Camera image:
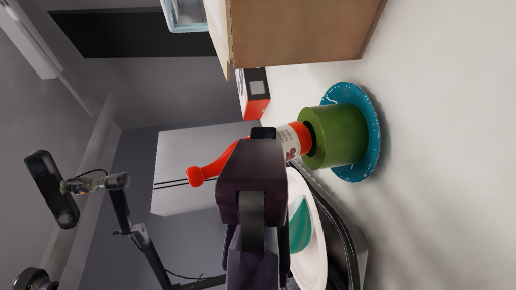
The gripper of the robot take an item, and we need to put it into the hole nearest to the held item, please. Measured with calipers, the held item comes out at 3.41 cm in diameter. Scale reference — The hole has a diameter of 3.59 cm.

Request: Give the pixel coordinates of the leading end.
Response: (302,136)
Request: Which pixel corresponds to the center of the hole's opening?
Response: (308,139)
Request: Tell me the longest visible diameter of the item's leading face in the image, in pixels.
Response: 33 px
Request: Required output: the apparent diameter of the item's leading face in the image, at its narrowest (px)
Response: 18 px
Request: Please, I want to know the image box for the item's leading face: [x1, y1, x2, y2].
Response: [293, 120, 313, 151]
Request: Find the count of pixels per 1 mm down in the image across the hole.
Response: 1.0
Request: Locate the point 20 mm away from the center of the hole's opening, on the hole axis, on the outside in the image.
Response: (288,141)
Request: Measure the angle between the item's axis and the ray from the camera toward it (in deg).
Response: 58°
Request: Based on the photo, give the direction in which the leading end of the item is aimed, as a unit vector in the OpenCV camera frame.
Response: [0.89, -0.32, 0.33]
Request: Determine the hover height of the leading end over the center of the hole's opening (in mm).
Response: 4.7 mm
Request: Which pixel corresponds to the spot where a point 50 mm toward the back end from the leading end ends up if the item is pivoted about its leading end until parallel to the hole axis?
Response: (251,143)
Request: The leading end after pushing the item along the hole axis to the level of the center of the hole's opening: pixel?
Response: (306,135)
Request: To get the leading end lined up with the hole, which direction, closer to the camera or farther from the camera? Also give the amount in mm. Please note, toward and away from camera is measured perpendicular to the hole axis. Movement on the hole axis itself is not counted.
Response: Unclear from this view: somewhere between 8.0 mm closer and 2.0 mm farther. A closer look or another angle would help.
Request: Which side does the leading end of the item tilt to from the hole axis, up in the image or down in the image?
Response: Up
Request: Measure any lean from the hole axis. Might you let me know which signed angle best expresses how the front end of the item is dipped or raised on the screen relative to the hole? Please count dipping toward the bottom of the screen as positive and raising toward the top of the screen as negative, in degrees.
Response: -11°
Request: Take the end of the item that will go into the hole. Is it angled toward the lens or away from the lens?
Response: Away from the lens
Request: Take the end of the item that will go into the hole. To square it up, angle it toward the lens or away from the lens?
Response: Toward the lens
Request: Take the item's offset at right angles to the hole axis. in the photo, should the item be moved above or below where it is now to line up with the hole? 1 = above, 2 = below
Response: 2
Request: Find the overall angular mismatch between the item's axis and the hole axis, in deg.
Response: 15°
